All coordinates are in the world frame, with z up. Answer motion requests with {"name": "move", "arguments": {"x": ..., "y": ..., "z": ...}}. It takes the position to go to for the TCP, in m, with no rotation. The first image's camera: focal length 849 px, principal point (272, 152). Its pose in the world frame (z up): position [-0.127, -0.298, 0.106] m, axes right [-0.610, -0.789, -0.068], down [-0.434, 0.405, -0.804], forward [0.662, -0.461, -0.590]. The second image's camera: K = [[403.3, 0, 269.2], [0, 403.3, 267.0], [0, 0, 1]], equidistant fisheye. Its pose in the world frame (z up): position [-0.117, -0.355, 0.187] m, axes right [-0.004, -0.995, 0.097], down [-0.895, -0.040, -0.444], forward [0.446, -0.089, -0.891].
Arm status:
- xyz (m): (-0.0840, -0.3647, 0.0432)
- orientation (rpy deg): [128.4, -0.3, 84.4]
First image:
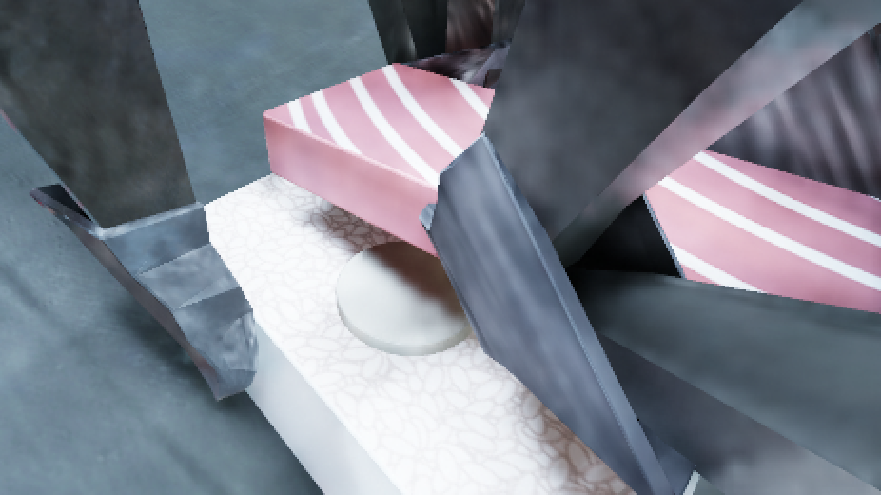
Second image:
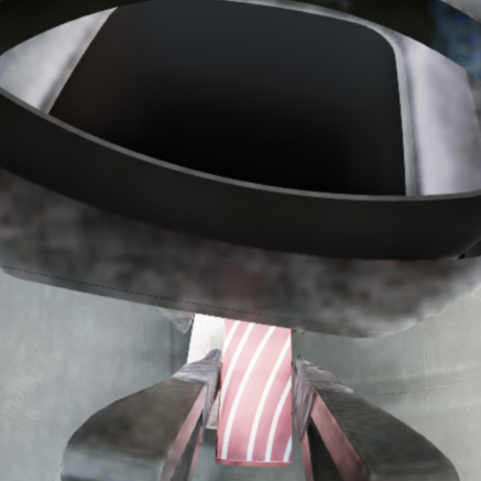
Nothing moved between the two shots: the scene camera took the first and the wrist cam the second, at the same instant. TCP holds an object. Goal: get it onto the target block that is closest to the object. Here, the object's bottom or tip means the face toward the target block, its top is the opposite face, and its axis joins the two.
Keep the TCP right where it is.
{"name": "move", "arguments": {"x": -0.0840, "y": -0.3647, "z": 0.0432}}
